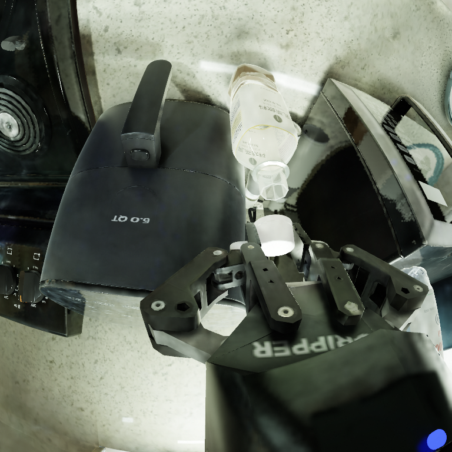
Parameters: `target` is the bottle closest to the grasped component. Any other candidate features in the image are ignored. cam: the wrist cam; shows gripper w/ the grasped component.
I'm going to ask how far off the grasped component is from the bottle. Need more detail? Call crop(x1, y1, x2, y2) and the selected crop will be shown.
crop(220, 170, 320, 270)
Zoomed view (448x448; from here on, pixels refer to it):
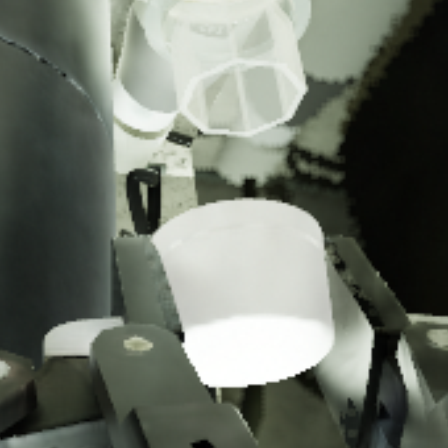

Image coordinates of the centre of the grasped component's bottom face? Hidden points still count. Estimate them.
(235, 245)

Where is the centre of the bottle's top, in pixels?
(242, 99)

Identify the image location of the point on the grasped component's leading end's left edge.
(149, 256)

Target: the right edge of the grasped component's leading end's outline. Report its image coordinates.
(322, 234)

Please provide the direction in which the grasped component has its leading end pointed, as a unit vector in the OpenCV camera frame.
[0.01, -0.87, 0.50]

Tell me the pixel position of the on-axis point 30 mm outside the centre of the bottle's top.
(265, 241)

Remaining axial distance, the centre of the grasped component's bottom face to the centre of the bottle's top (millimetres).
31 mm

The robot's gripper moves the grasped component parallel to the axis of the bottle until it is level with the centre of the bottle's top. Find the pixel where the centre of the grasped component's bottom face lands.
(214, 98)

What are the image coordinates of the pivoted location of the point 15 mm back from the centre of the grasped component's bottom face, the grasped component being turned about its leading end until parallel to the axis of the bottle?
(246, 327)

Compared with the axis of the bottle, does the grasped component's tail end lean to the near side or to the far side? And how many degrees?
Near side, 1 deg
